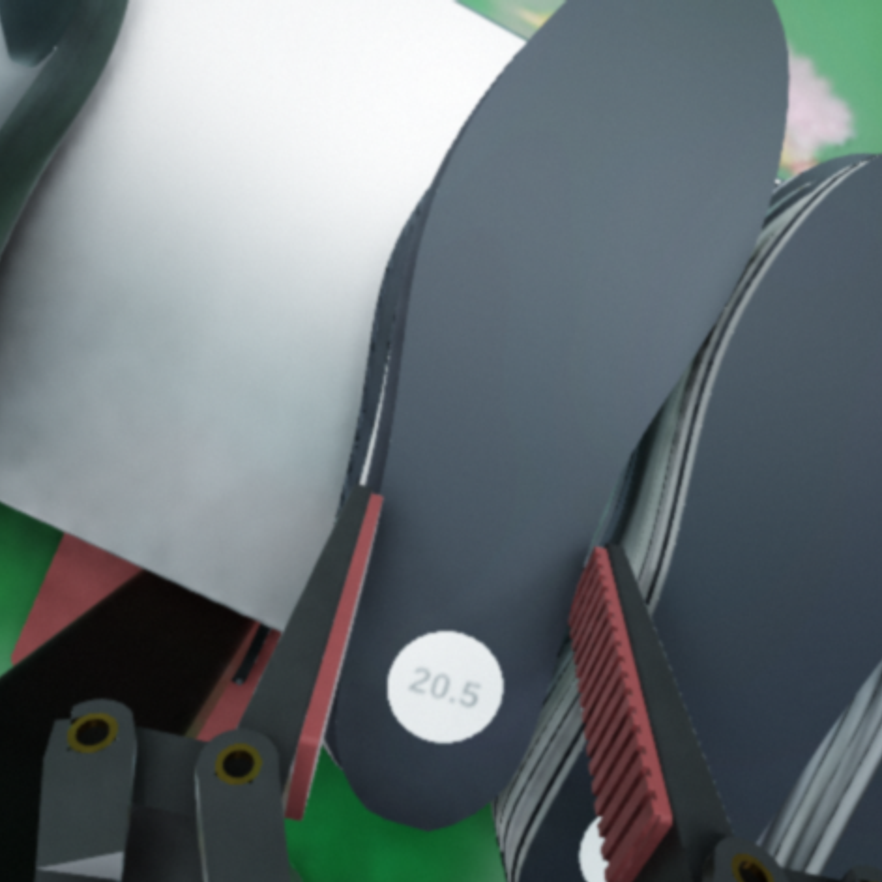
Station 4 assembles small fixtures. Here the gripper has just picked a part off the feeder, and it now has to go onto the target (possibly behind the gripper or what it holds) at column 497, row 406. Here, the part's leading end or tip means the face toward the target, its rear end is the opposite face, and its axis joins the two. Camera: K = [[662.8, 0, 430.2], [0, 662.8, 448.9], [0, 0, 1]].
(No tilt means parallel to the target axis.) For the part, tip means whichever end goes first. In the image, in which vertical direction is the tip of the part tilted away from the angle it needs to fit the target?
Down
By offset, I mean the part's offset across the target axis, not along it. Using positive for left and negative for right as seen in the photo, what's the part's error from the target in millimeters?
-3.8 mm
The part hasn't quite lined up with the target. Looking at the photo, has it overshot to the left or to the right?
It has overshot to the right.
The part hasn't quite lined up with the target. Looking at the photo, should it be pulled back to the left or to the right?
It should be pulled back to the left.
